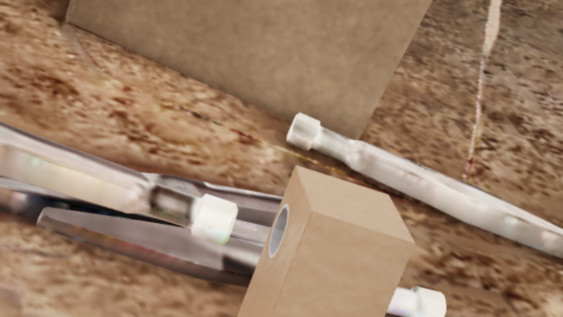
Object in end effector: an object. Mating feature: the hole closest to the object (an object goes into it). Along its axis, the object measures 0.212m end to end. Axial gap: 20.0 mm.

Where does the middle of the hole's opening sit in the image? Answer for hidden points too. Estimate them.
(278, 230)
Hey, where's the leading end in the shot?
(232, 225)
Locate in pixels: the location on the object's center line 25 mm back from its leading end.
(180, 208)
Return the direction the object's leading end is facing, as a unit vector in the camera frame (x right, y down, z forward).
[0.95, 0.32, 0.07]
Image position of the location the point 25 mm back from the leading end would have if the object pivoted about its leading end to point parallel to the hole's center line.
(180, 209)
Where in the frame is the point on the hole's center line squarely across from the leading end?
(237, 218)
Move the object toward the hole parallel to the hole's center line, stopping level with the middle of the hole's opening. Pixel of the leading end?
(273, 238)
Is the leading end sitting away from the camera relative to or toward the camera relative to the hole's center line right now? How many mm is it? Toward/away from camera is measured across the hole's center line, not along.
5 mm away
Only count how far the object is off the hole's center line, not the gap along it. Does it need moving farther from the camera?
No.
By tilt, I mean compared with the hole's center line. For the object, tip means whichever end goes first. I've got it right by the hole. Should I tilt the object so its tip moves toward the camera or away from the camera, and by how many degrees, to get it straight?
Tip away from the camera, 8°
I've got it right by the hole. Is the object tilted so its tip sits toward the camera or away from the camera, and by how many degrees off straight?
Tip toward the camera, 8°
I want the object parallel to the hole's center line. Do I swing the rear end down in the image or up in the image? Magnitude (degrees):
1° down
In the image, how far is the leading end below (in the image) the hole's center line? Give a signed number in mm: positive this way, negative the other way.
4
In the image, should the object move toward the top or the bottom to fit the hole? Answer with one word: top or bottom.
top
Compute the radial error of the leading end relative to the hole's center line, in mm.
7
